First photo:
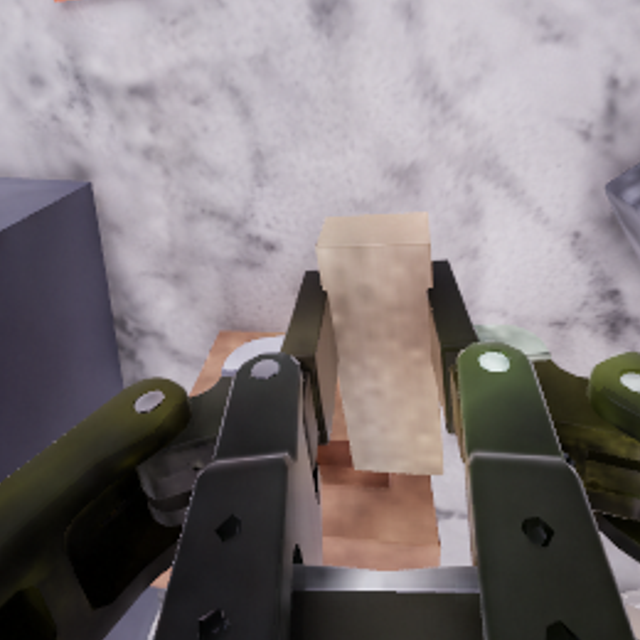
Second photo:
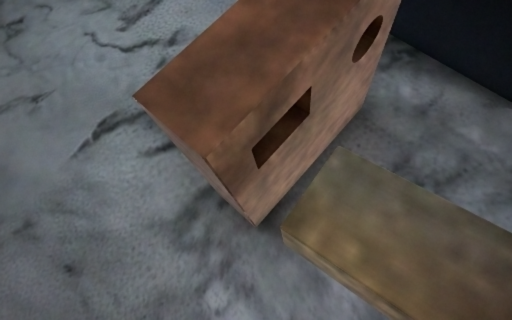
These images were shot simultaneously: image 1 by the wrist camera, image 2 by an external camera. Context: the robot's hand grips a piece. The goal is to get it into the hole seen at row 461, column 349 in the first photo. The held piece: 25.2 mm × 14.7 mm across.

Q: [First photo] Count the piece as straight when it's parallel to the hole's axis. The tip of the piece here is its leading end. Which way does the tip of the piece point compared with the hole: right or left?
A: Right

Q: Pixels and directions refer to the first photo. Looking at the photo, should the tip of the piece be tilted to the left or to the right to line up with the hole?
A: To the left.

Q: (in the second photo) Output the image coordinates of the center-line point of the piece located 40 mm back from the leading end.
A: (481, 299)

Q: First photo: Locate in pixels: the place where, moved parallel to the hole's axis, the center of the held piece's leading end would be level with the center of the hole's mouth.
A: (397, 505)

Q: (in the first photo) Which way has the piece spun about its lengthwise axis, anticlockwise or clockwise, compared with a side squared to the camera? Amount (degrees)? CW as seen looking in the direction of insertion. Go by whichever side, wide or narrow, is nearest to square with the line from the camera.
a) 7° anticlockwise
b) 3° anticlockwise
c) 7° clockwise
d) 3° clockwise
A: c

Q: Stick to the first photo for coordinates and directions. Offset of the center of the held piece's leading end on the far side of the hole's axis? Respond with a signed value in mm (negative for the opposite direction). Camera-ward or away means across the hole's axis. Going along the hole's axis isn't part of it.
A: -14

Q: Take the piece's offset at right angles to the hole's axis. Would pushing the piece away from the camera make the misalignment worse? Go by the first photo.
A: No

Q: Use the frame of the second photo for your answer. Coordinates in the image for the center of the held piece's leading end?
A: (310, 195)

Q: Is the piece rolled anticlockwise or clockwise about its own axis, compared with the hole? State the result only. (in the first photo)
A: clockwise

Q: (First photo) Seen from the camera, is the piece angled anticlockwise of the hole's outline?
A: No

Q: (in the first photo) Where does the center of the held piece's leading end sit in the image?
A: (398, 450)

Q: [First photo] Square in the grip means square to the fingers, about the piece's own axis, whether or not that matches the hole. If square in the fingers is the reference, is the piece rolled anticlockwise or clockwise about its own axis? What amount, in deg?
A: clockwise, 5°

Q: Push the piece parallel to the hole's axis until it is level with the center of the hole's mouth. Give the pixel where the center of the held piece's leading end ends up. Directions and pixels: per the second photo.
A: (245, 144)

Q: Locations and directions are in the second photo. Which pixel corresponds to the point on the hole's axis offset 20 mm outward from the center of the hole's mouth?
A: (332, 165)

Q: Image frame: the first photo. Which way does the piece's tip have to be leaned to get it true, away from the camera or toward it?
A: Toward

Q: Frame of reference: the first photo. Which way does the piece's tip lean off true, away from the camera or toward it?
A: Away

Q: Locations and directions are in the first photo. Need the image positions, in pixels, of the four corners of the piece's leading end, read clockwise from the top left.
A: (359, 426), (441, 430), (444, 477), (354, 470)

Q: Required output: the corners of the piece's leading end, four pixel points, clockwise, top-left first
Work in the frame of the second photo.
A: (338, 144), (333, 171), (283, 243), (278, 226)

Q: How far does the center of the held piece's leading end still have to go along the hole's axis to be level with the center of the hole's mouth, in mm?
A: 23 mm

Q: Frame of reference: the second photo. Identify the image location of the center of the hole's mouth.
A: (283, 129)

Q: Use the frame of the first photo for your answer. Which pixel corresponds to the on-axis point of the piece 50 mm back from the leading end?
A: (383, 315)

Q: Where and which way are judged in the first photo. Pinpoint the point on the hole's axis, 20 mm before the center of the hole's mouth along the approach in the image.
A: (348, 416)

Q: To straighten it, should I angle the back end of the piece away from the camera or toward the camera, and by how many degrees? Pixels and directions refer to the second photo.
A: Away from the camera, 3 degrees

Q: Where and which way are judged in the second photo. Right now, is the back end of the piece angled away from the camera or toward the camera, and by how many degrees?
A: Toward the camera, 3 degrees
